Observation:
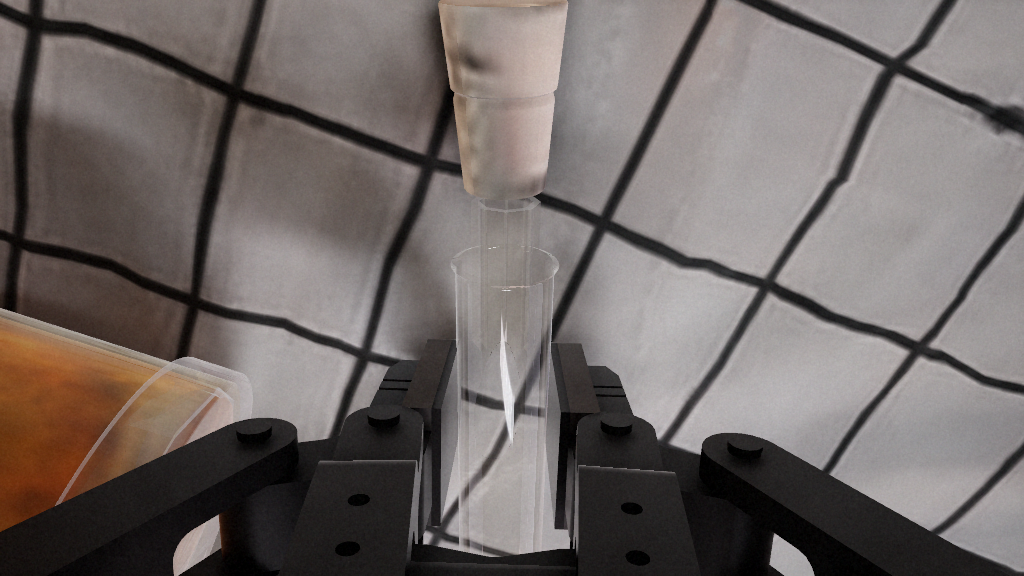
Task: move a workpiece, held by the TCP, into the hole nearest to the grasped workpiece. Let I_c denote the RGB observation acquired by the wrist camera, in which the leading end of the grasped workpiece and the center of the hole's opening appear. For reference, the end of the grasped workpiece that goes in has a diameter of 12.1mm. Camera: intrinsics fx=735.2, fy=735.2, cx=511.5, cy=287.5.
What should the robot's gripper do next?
Shift the workpiece 2 mm to the near side. Then guide it straight in.

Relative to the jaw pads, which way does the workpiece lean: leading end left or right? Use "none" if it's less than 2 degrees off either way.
none

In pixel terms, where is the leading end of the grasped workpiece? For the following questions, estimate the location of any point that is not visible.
(506, 201)

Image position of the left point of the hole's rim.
(467, 187)

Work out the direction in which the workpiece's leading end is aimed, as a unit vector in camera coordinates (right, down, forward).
[0.02, -0.91, -0.42]

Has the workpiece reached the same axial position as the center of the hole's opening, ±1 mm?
No

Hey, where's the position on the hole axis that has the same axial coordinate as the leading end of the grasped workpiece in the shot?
(504, 204)

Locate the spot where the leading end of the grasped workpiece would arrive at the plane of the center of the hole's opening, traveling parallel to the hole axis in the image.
(505, 185)
